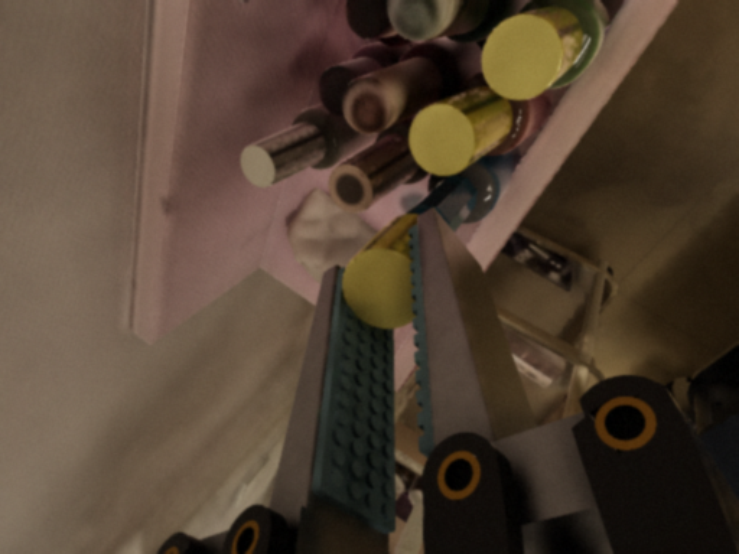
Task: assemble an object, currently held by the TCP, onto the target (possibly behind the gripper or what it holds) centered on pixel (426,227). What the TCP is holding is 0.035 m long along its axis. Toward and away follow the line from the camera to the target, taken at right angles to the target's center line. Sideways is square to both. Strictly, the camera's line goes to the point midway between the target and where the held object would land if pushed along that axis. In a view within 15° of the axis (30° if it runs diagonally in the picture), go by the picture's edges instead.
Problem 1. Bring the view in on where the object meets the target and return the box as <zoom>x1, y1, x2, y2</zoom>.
<zoom>330, 170, 540, 380</zoom>
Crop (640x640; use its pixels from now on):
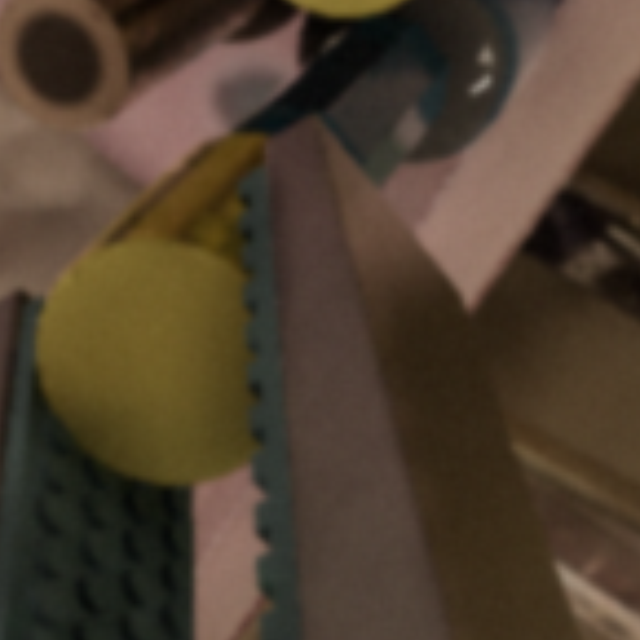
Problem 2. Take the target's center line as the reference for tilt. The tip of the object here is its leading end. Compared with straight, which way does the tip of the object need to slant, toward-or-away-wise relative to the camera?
Toward the camera
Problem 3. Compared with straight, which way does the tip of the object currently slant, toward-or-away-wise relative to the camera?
Away from the camera
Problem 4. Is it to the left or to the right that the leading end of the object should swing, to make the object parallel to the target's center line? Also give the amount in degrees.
Right, 2°
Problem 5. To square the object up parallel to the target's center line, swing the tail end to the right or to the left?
Left
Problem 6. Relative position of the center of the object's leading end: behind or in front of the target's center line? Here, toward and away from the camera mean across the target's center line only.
In front
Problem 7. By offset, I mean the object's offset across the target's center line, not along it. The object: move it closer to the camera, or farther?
Farther
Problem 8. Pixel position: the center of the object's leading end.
(252, 237)
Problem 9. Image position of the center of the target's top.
(293, 174)
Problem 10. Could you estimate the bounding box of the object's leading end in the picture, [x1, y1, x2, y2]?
[148, 132, 359, 338]
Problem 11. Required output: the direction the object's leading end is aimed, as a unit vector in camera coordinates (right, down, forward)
[0.28, -0.33, 0.90]
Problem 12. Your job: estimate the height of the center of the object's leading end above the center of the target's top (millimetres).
17.2 mm
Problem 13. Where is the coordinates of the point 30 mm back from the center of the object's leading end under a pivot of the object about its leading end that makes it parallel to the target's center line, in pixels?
(111, 390)
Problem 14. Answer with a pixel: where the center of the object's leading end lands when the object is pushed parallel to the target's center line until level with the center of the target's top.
(314, 170)
